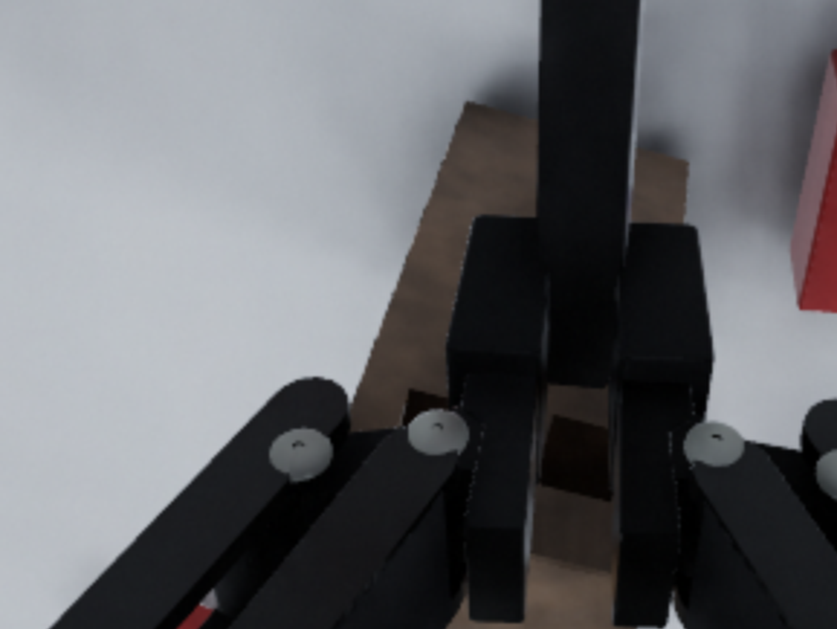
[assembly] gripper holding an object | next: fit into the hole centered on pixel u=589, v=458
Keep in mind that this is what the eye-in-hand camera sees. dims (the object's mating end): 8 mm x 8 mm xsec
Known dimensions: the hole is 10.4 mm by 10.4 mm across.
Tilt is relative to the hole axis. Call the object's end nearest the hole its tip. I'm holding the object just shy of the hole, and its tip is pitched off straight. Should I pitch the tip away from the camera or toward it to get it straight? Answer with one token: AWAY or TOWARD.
AWAY
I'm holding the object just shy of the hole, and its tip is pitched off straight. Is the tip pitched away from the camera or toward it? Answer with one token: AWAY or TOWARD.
TOWARD
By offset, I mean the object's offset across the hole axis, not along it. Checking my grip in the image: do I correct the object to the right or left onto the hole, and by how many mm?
Right, 4.3 mm
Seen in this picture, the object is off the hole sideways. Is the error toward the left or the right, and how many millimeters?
Toward the left, 4.3 mm
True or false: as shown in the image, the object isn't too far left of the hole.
False
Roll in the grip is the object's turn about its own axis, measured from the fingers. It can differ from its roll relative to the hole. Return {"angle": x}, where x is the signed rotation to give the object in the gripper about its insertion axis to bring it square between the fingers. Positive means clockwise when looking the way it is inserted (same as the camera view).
{"angle": -4.9}
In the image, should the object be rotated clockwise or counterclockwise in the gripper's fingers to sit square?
counterclockwise
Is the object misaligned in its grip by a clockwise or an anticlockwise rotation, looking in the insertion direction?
Clockwise
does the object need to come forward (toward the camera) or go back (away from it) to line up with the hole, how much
back, 6.7 mm
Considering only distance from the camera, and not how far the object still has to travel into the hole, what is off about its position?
It is too close to the camera
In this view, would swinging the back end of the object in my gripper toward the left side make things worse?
Yes
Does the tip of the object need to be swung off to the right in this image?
No.
